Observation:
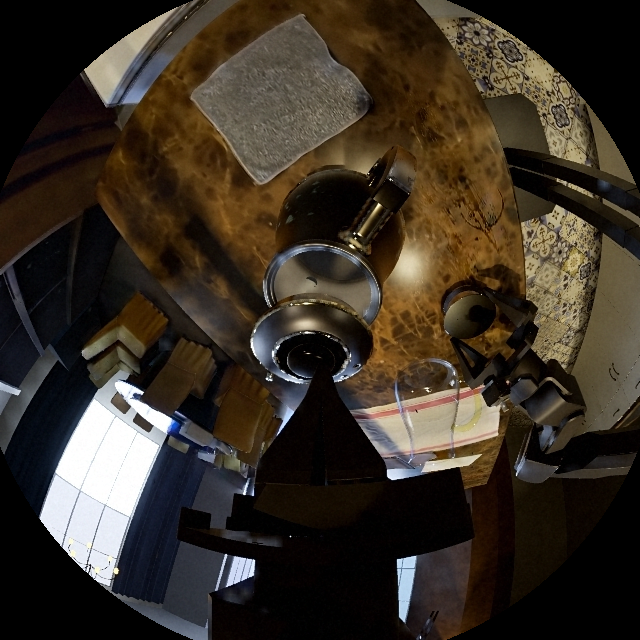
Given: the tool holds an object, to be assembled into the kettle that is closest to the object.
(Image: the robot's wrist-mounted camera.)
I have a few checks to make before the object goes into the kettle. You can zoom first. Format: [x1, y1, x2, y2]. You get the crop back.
[200, 190, 430, 420]
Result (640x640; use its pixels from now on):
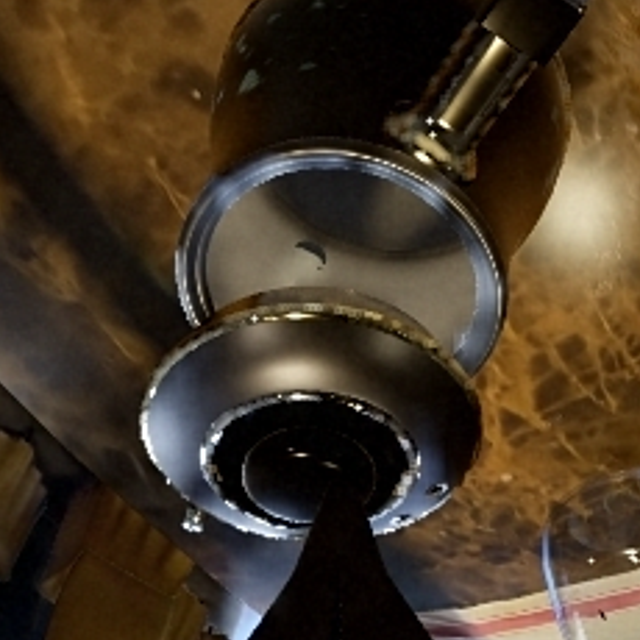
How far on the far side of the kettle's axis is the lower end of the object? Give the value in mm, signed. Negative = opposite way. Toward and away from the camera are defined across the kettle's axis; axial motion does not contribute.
+9.2
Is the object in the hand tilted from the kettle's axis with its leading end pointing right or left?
Left
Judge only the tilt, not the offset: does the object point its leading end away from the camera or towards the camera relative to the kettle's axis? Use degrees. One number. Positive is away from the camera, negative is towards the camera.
+2
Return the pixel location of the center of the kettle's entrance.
(335, 303)
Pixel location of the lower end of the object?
(313, 401)
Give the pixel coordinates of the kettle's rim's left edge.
(186, 261)
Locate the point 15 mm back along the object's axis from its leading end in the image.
(310, 447)
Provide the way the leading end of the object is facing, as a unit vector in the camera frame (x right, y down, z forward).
[0.02, -0.66, 0.75]
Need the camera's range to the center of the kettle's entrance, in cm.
17.7 cm
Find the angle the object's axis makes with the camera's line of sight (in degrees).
45
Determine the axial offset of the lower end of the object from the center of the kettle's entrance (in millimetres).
28.0
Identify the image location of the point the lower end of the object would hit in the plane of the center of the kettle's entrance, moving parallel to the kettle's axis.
(333, 330)
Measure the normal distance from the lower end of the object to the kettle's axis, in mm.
9.3
